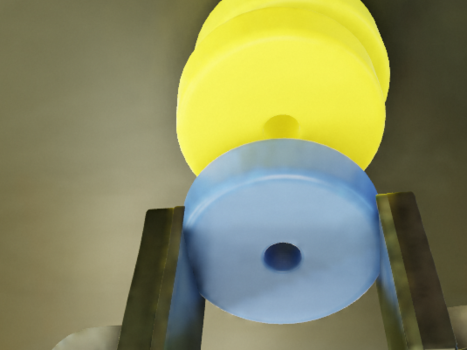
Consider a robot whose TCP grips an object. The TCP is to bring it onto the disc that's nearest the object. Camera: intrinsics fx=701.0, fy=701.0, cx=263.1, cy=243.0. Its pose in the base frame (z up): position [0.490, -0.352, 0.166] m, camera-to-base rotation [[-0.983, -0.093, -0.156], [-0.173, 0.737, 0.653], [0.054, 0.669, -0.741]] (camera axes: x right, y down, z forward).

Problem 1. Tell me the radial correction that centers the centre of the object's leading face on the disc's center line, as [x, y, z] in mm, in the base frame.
[2.9, -16.4, 0.0]

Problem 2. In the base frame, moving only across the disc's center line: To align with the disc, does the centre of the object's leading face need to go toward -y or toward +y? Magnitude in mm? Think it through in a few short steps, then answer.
Move to the right ≈ 1.9 mm, along [-0.96, -0.29, 0.00]
Move away from the viewer ≈ -16.6 mm, along [-0.29, 0.96, 0.00]
y: 1.9 × -0.29 + -16.6 × 0.96 = -16.5 mm
Answer: 16.5 mm -y

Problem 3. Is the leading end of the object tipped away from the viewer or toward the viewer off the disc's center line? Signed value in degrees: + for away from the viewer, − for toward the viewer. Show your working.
If it were straight, the object would be seen about 40° from end-on
It's seen about 40° from end-on
Its back end leans 40 - 40 = 0°
Answer: 0

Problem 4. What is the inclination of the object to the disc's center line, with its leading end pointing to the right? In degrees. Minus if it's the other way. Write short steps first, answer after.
Leading end at x=281, y=217
10 mm back along its center line: x=282, y=254
If it were straight, that would be at x=285, y=254
The difference has a component of 3.2 px to the left
At about 5.74 px/mm, that's 3.2 / 5.74 = 0.6 mm
Its back end leans asin(0.6 / 10) = 3° that way, so its leading end points to the right
Answer: 3

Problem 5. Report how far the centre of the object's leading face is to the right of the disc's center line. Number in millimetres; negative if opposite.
-1.9

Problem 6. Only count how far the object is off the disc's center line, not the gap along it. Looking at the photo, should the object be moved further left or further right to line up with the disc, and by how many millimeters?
Further right, 1.9 mm

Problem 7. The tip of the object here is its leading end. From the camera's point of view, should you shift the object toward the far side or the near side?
The near side

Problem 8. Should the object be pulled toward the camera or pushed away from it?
pulled

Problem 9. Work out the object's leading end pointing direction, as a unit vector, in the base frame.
[-0.06, -0.01, -1.00]
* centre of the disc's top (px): x=281, y=131
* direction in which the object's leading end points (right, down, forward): [0.00, -0.67, 0.75]
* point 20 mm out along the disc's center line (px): x=291, y=204
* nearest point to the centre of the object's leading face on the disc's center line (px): x=283, y=141
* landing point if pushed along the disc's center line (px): x=280, y=207
